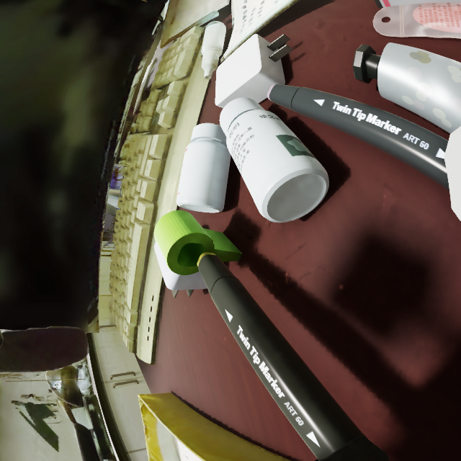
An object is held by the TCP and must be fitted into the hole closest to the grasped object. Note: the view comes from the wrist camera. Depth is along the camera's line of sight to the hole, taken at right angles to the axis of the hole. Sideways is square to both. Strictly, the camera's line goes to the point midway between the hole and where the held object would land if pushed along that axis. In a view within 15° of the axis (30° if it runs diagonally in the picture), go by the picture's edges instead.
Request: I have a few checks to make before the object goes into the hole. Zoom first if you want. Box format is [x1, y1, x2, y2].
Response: [160, 210, 260, 310]
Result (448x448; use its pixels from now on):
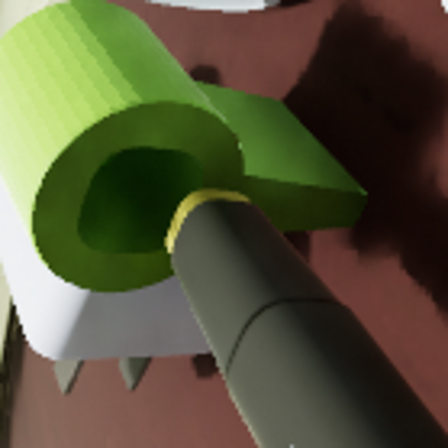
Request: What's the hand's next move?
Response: Tilt the object's back end 2.4° right and 4.1° away from the camera, pivoting on its leading end. Shift the object 5 mm left and 9 mm toward the camera. Then guide it straight in.
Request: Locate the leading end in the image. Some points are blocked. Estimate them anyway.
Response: [207, 223]
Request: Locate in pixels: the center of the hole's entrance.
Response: [141, 202]
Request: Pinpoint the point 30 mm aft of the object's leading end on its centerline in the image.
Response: [307, 377]
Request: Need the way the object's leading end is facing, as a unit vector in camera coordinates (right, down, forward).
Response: [-0.43, -0.46, 0.77]
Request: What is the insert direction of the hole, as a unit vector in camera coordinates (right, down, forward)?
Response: [-0.49, -0.49, 0.72]
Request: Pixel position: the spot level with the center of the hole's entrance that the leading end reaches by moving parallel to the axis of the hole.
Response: [204, 218]
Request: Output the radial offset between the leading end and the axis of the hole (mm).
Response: 10 mm
